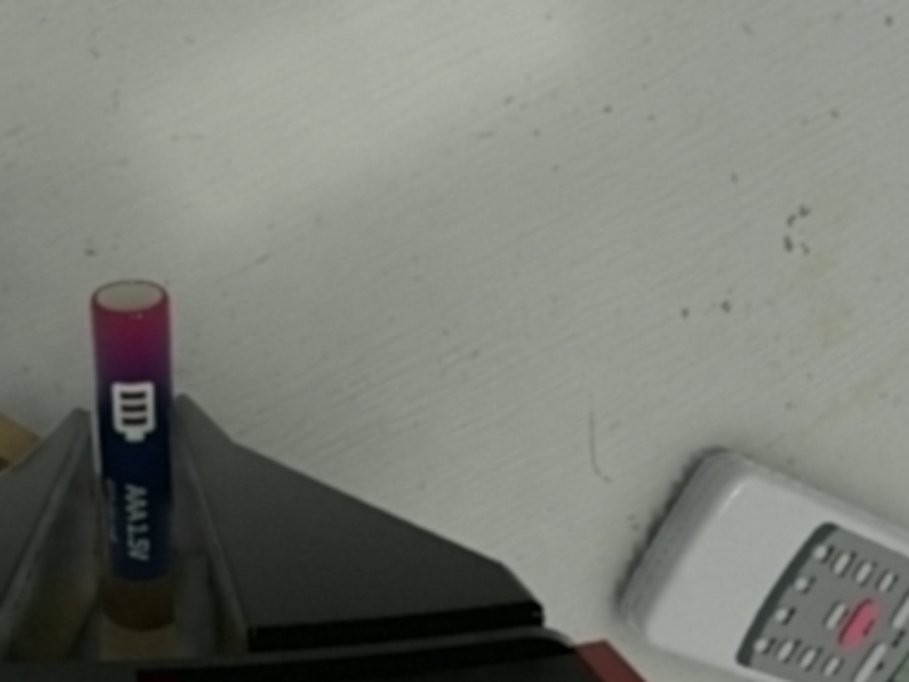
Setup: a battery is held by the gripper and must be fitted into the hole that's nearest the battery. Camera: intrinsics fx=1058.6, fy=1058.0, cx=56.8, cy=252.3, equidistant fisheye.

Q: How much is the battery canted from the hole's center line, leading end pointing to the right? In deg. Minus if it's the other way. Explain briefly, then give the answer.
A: Leading end at (142, 567)
30 mm back along its center line: (134, 394)
If it were straight, that would be at (137, 419)
The difference has a component of 3.0 px to the left
At about 7.82 px/mm, that's 3.0 / 7.82 = 0.4 mm
Its back end leans asin(0.4 / 30) = 1° that way, so its leading end points to the right
Answer: 1
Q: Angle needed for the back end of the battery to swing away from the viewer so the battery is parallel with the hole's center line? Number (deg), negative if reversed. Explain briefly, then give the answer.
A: If it were straight, the battery would be seen about 38° from end-on
It's seen about 49° from end-on
Its back end leans 49 - 38 = 11° away from the viewer, so its leading end points toward the viewer
Answer: -11
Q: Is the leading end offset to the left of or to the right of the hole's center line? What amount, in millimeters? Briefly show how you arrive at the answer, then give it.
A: Leading end at (142, 567), hole at (143, 593)
Gap along the axis ≈ 4.1 mm
Pushed straight in, it lands at (142, 584)
Its miss has a component of 0.8 px to the left
Scale that way ≈ 6.79 px/mm
Offset = 0.8 / 6.79 = 0.1 mm
Answer: left, 0.1 mm
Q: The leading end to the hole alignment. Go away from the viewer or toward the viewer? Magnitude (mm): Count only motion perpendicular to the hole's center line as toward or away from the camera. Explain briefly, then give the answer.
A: Leading end at (142, 567), hole at (143, 593)
Gap along the axis ≈ 4.1 mm
Pushed straight in, it lands at (142, 584)
Its miss has a component of 9.2 px away from the viewer
Scale that way ≈ 5.31 px/mm
Offset = 9.2 / 5.31 = 1.7 mm
Answer: toward, 1.7 mm
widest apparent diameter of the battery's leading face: 68 px
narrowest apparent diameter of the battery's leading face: 44 px
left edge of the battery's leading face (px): (108, 568)
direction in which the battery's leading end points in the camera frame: [0.08, 0.91, 0.41]
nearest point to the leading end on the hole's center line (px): (143, 576)
